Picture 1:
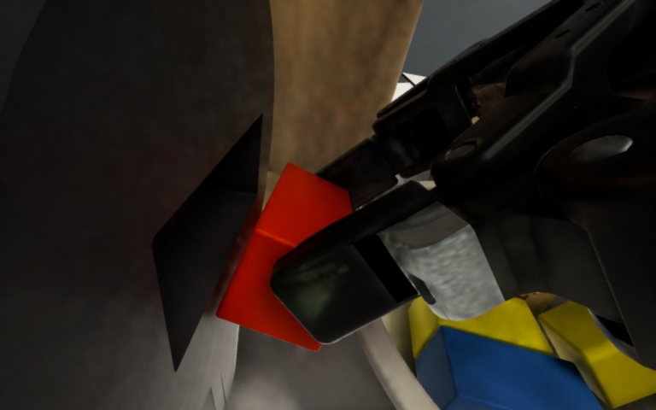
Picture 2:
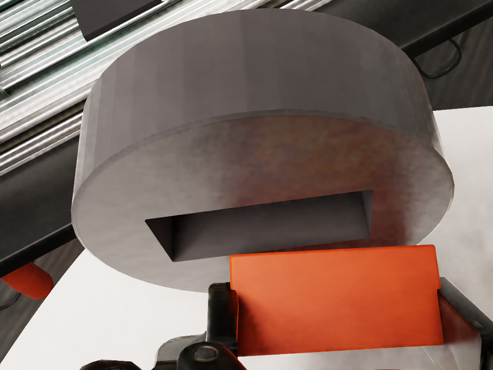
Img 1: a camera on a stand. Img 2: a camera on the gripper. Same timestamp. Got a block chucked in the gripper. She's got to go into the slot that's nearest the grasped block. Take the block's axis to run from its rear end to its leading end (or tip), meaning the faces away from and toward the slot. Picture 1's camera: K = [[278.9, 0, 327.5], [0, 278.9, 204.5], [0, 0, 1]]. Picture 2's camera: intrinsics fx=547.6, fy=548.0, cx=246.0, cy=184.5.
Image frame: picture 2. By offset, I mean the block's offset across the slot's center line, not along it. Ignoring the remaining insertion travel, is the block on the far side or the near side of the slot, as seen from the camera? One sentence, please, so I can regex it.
It is on the far side.
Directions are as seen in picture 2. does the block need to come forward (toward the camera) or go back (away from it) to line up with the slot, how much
forward, 14.4 mm
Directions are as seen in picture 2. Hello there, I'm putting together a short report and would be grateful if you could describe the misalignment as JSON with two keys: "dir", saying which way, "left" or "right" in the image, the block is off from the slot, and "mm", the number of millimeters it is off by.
{"dir": "right", "mm": 17.3}
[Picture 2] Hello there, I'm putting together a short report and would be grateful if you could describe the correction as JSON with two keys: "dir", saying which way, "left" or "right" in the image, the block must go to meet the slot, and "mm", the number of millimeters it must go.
{"dir": "left", "mm": 17.3}
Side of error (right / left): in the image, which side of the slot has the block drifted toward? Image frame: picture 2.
Right
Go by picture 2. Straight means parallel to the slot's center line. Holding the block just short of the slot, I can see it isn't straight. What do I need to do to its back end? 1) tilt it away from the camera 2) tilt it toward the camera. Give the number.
2
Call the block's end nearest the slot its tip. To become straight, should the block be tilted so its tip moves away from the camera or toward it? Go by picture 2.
It should be tilted so its tip moves away from the camera.
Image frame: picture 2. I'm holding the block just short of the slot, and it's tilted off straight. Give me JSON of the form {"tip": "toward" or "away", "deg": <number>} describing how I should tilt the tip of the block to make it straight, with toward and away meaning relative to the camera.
{"tip": "away", "deg": 16}
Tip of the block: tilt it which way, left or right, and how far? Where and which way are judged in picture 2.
3° to the left
